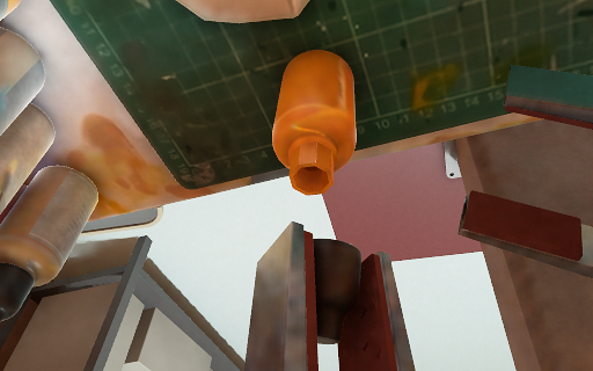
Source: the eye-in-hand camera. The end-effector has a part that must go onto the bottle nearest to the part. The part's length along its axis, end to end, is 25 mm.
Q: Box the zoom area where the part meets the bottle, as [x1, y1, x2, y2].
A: [160, 61, 470, 371]
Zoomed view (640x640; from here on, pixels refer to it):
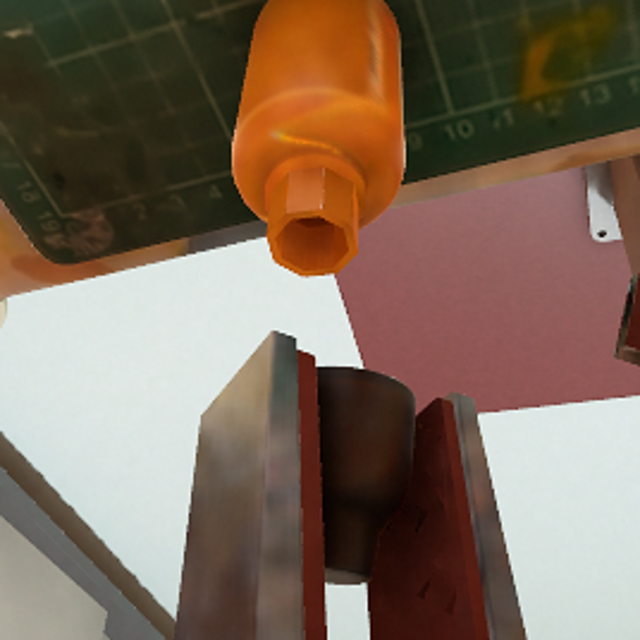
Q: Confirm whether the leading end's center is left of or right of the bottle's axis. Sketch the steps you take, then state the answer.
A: Leading end at (346, 393), bottle at (311, 244)
Gap along the axis ≈ 30.2 mm
Pushed straight on, it lands at (350, 247)
Its miss has a component of 38.2 px right
Scale that way ≈ 6.21 px/mm
Offset = 38.2 / 6.21 = 6.2 mm
So: right
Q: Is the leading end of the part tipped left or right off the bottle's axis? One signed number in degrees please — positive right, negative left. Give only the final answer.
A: 3
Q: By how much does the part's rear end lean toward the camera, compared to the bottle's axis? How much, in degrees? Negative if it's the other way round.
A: -18
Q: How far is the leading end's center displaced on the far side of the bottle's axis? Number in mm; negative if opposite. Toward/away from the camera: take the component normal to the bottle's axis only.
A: 0.2
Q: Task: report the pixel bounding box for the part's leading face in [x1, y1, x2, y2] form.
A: [276, 364, 415, 418]
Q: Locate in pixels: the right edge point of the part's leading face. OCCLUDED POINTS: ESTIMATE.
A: (416, 400)
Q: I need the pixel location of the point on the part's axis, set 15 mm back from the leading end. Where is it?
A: (336, 499)
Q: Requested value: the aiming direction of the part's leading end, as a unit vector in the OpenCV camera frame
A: [0.12, -0.86, 0.49]
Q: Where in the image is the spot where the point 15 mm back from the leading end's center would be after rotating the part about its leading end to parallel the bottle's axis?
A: (343, 484)
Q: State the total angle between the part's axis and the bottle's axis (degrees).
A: 18
